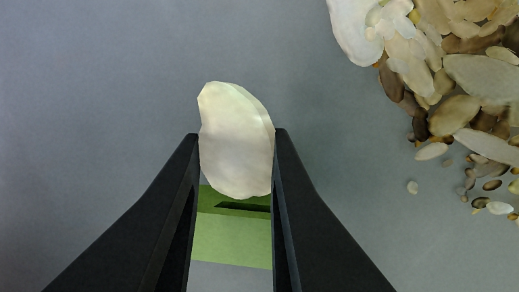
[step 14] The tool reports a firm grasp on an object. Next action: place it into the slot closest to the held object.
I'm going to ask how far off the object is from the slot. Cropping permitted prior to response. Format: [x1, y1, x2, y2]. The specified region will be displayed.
[120, 0, 390, 270]
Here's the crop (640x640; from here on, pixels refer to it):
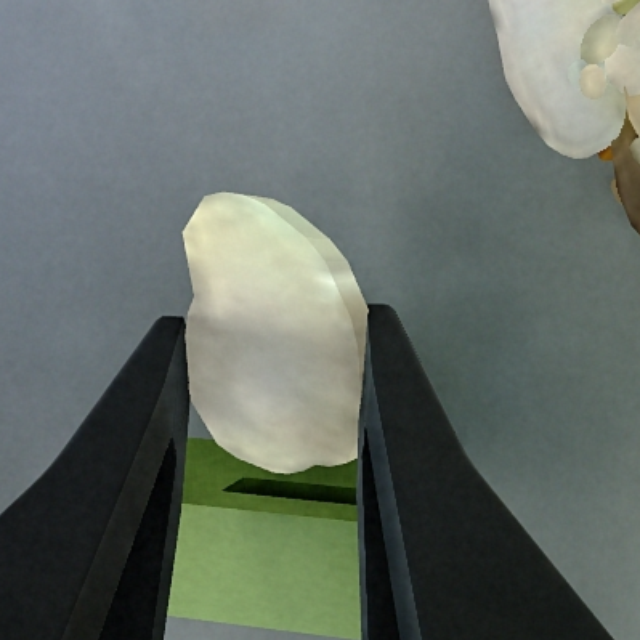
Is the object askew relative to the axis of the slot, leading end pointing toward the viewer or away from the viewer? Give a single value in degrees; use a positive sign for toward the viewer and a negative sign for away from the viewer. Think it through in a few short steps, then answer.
If it were straight, the object would be seen about 40° from end-on
It's seen about 39° from end-on
Its tail end leans 40 - 39 = 1° toward the viewer, so its leading end points away from the viewer
=> -1
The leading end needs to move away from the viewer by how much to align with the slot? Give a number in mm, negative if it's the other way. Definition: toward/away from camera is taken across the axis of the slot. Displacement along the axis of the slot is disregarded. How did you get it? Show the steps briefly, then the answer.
Leading end at (292, 470), slot at (307, 491)
Gap along the axis ≈ 9.0 mm
Pushed straight in, it lands at (299, 508)
Its miss has a component of 15.6 px toward the viewer
Scale that way ≈ 5.27 px/mm
Offset = 15.6 / 5.27 = 3.0 mm
=> 3.0
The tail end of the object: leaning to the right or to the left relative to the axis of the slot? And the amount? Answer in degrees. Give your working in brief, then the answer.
Leading end at (292, 470)
30 mm back along its center line: (268, 314)
If it were straight, that would be at (267, 311)
The difference has a component of 0.4 px to the right
At about 8.25 px/mm, that's 0.4 / 8.25 = 0.0 mm
Its tail end leans asin(0.0 / 30) = 0° that way
=> 0 degrees
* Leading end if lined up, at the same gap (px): (301, 452)
